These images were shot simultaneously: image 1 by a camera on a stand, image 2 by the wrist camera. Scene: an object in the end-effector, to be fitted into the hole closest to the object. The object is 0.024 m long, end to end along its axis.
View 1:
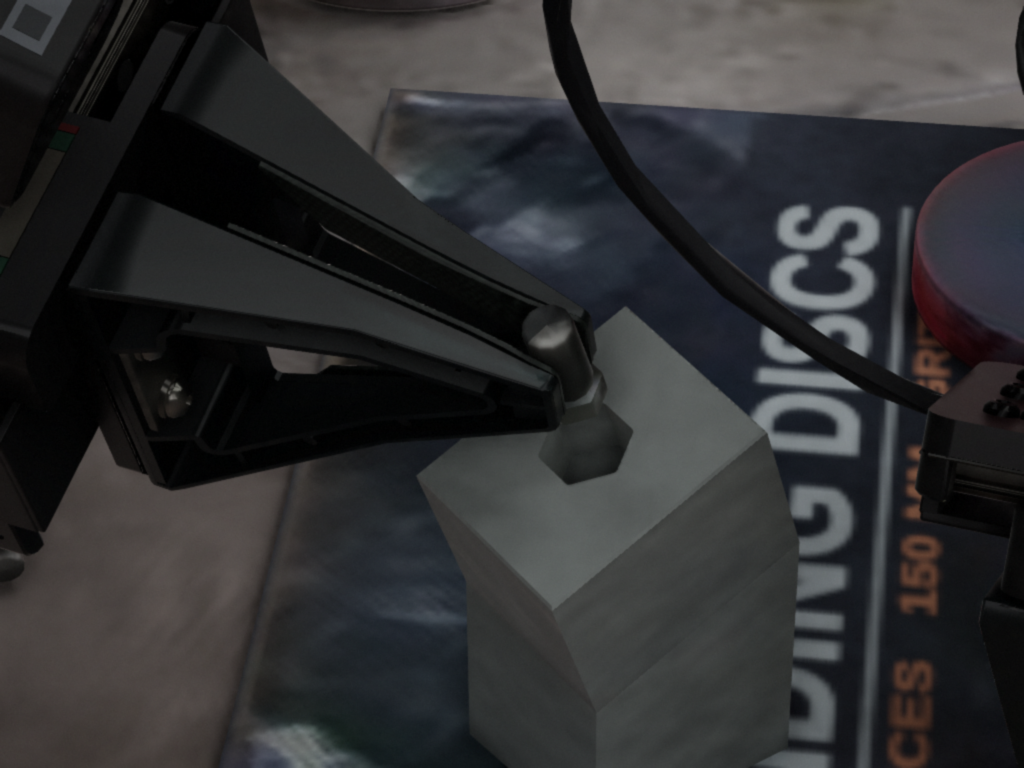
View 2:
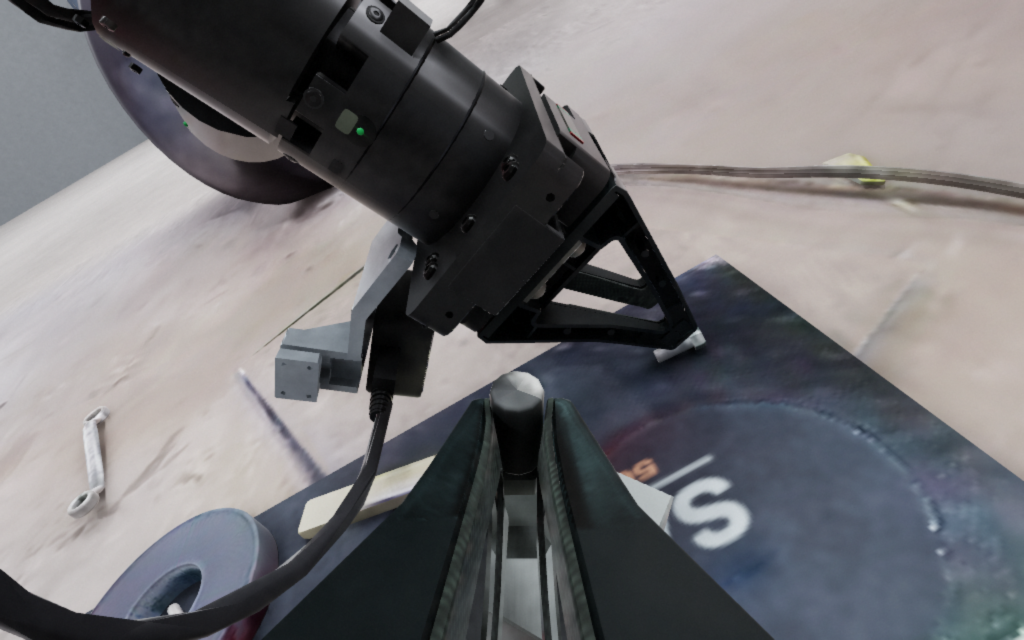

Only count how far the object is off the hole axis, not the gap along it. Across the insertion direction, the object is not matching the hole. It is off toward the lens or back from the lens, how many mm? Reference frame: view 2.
Back from the lens, 1.5 mm.
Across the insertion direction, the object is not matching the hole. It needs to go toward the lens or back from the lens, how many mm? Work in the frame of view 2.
Toward the lens, 1.5 mm.
